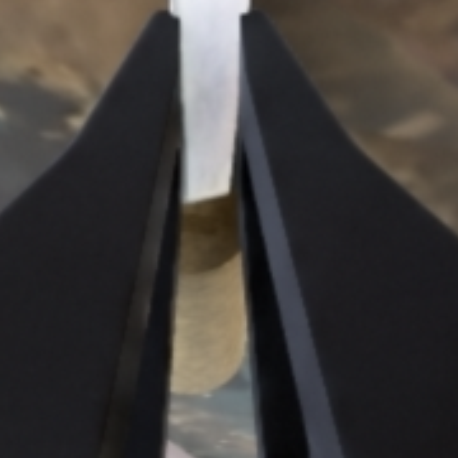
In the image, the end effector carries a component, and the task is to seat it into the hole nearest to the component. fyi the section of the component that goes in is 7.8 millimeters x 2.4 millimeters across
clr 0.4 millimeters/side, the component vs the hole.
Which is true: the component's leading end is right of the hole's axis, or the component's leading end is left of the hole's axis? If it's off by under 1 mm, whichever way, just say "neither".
Right
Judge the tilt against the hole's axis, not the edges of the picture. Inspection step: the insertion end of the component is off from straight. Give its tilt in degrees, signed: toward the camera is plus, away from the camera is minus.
11.5°
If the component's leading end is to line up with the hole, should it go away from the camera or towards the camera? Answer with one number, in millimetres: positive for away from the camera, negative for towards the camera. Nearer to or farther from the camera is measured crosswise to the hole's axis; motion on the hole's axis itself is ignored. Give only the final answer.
-0.2
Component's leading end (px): (203, 196)
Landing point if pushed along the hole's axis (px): (203, 221)
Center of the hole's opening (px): (185, 222)
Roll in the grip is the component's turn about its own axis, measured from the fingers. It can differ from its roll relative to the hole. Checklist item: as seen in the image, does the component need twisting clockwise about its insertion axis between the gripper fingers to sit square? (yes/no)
Yes
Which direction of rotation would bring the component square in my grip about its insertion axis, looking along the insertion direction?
Clockwise
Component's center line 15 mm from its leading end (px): (205, 102)
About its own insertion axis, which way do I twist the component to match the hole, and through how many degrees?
Clockwise, through 17.5 degrees.
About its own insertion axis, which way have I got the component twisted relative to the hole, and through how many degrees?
Counterclockwise, through 17.5 degrees.
